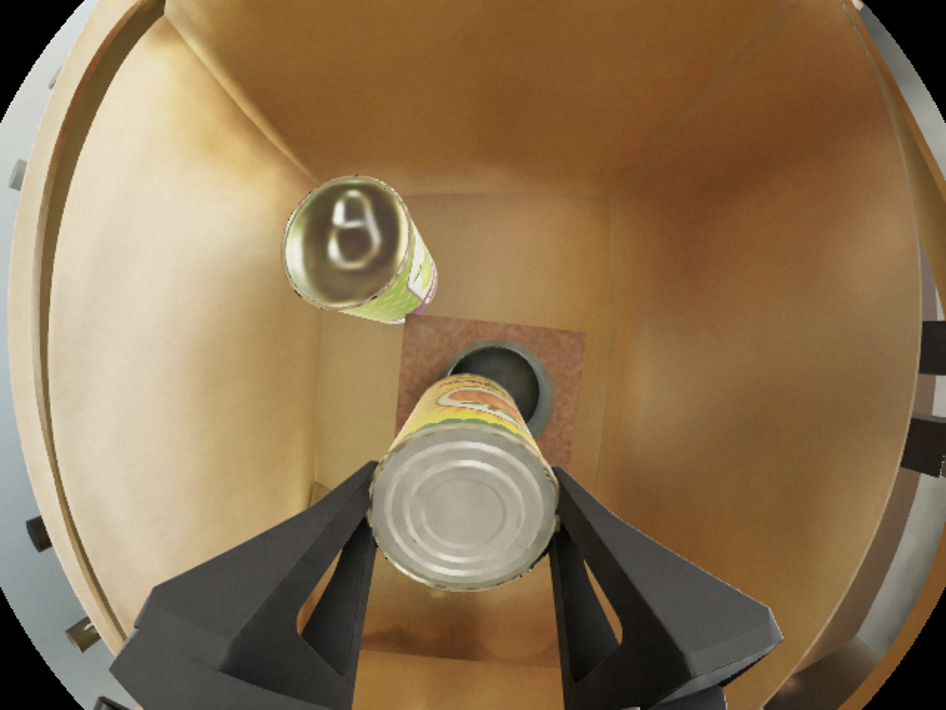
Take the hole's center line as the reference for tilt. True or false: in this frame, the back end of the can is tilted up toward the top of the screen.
False
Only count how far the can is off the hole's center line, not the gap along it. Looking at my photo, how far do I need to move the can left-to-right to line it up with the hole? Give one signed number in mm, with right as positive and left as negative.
+14.7 mm
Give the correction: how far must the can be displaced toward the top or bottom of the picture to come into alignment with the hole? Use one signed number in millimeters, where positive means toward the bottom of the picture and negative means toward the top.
-12.3 mm
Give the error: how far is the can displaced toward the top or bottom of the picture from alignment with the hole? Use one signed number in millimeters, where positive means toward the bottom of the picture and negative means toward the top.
+12.3 mm
